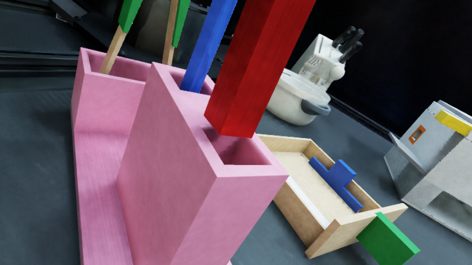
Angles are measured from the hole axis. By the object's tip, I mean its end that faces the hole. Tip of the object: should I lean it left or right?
Left.

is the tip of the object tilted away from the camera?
no

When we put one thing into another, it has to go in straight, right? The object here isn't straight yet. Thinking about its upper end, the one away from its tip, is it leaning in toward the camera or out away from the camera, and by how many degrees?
Out away from the camera, 4.5 degrees.

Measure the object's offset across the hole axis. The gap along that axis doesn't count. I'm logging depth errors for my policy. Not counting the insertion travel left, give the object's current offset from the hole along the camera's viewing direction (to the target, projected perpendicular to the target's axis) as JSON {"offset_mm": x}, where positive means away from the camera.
{"offset_mm": 1}

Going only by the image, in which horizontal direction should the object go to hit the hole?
Rightward

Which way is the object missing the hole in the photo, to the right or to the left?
It's missing it to the left.
